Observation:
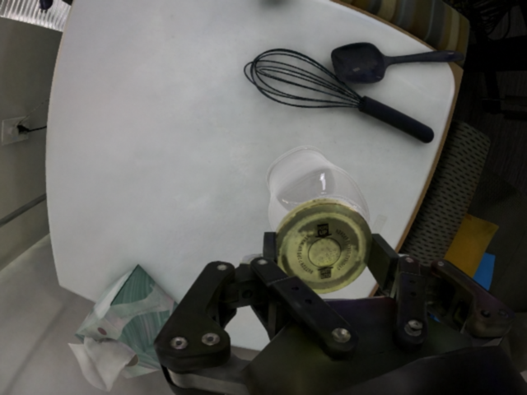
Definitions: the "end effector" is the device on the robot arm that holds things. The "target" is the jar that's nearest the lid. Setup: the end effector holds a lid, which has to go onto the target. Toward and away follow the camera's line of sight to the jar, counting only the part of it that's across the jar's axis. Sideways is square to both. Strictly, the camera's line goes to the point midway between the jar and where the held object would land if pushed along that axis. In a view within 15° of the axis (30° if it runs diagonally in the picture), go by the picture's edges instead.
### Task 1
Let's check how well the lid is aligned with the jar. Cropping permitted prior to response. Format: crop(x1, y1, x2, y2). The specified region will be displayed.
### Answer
crop(220, 130, 430, 340)
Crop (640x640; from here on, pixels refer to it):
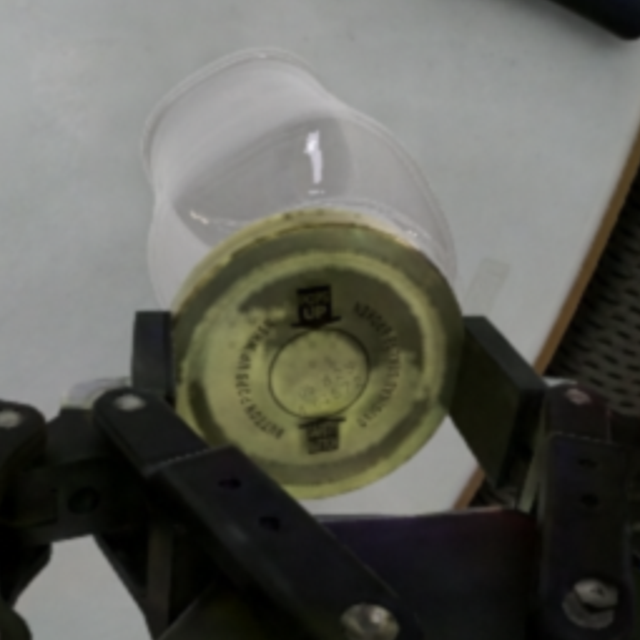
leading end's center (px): (309, 352)
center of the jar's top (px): (347, 342)
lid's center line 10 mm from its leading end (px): (318, 373)
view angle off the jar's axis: 33°
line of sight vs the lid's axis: 29°
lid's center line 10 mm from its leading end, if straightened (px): (319, 376)
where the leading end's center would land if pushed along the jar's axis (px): (304, 338)
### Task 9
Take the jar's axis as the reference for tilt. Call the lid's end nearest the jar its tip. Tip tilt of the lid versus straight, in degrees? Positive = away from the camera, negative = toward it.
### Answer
+4°
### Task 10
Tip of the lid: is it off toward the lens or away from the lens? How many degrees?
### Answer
Away from the lens, 4°
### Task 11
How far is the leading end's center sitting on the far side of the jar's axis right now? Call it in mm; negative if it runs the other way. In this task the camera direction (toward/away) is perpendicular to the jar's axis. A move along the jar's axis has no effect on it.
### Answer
-6.0
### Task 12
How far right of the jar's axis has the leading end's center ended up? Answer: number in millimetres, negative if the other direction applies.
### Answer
-8.6
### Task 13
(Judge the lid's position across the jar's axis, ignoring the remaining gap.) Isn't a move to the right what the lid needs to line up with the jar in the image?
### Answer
Yes
